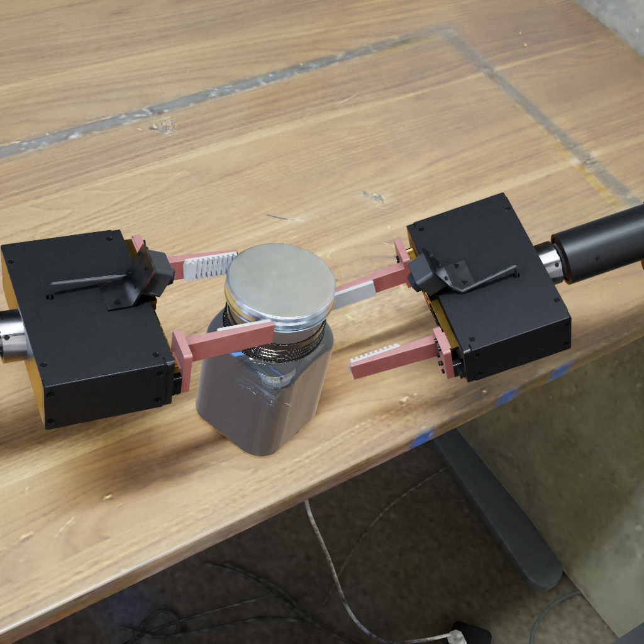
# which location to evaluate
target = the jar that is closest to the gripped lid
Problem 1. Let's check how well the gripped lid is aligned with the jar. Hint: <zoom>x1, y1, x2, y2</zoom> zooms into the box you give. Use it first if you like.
<zoom>210, 240, 420, 450</zoom>
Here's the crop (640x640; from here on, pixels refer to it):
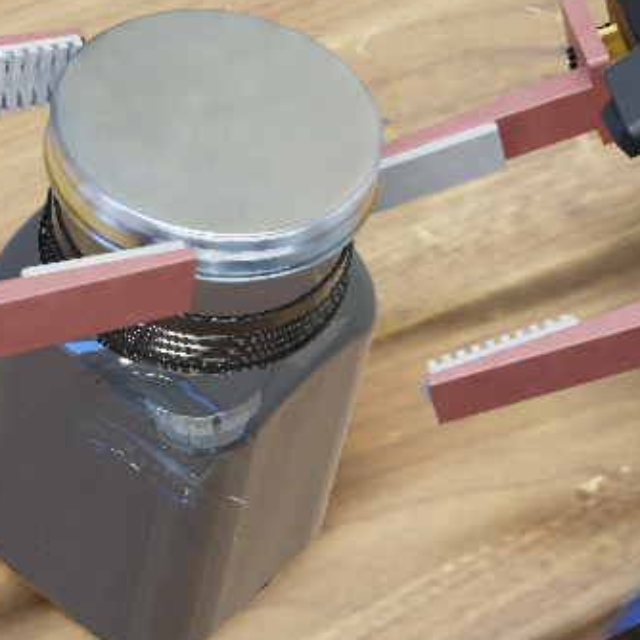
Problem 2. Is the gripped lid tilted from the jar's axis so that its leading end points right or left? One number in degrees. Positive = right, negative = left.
2
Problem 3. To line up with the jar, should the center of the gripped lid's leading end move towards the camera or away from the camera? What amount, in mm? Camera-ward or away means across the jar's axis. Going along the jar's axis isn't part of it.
Towards, 0.2 mm
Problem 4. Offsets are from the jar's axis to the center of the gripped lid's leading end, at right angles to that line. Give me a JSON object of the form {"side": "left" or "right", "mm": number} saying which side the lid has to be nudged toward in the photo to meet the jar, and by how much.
{"side": "right", "mm": 1.0}
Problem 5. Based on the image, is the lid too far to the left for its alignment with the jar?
Yes
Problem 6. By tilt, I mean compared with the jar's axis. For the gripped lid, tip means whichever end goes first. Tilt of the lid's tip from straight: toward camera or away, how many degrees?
Toward, 3°
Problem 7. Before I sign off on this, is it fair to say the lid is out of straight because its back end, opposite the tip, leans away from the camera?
Yes
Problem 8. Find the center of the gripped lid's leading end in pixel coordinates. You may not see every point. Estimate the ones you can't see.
[208, 164]
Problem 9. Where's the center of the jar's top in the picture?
[204, 203]
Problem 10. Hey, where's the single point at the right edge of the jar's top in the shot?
[354, 234]
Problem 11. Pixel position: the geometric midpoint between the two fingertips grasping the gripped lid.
[129, 167]
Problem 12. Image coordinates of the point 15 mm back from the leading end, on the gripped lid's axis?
[215, 120]
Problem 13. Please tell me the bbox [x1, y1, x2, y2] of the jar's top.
[54, 92, 353, 320]
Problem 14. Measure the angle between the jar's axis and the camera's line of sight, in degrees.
43°
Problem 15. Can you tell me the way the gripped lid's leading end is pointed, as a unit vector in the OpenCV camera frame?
[-0.14, 0.70, 0.70]
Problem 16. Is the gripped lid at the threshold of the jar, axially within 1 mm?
No
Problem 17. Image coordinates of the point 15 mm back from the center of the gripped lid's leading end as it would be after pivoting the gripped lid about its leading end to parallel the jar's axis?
[217, 123]
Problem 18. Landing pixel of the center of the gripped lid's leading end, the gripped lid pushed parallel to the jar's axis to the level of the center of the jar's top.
[201, 201]
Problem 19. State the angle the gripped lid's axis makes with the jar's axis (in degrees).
4°
